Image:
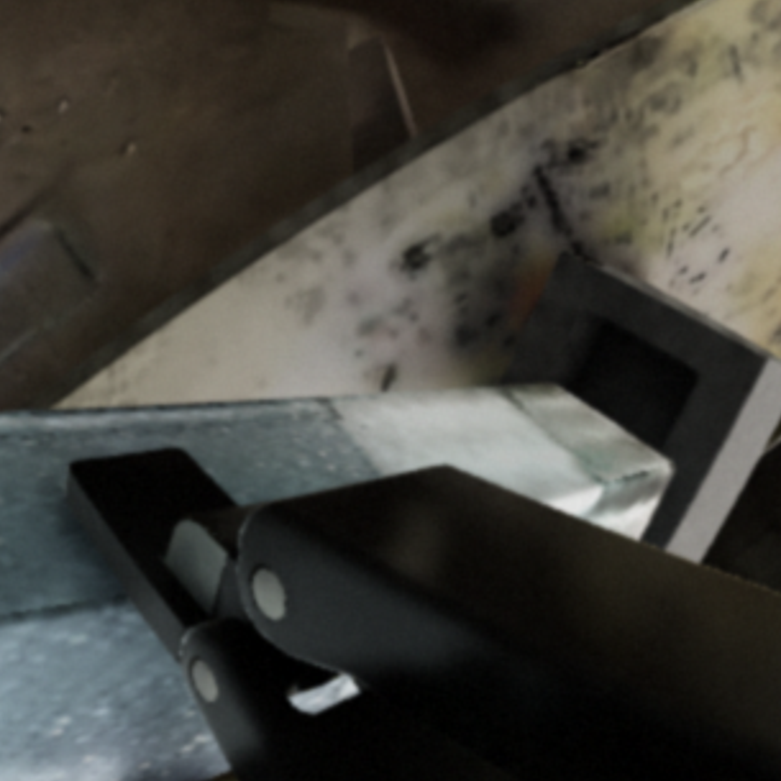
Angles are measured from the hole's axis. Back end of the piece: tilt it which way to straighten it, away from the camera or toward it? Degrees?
Away from the camera, 2°
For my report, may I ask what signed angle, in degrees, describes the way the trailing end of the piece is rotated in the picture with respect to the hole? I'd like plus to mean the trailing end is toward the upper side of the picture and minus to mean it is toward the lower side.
-8°
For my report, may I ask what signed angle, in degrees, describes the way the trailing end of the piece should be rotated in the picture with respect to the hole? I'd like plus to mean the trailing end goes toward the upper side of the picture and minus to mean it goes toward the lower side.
+8°
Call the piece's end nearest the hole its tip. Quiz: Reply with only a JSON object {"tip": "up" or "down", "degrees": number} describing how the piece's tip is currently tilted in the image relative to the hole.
{"tip": "up", "degrees": 8}
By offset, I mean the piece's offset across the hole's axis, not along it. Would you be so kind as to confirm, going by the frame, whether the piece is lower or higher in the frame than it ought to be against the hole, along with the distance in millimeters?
Lower, 27.2 mm
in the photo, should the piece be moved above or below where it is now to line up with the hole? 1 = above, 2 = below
1
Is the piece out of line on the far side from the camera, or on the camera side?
On the camera side, 7.1 mm.
